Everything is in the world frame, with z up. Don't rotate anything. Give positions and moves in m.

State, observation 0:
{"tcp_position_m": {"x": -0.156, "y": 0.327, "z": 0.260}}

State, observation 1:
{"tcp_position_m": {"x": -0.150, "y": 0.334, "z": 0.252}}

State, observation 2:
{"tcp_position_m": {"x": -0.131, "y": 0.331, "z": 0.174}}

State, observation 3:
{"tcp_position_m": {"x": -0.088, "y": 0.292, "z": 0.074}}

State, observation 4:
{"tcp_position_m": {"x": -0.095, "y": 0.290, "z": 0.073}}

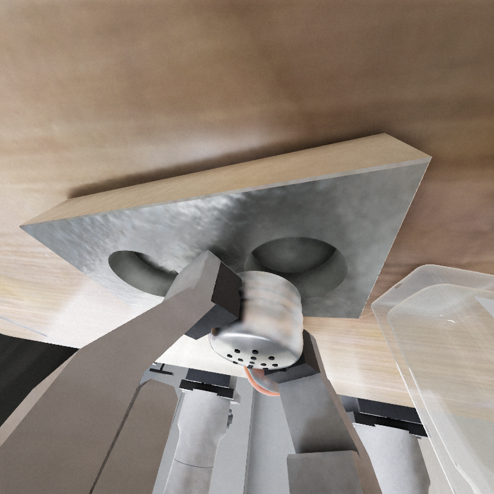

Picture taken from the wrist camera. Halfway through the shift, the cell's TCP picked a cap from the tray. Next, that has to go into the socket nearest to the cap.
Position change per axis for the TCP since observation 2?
{"x": 0.036, "y": -0.041, "z": -0.101}

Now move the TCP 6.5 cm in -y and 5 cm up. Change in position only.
{"x": 0.000, "y": -0.065, "z": 0.050}

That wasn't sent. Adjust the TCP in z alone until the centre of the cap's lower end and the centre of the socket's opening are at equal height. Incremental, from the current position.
{"x": 0.000, "y": 0.000, "z": -0.002}
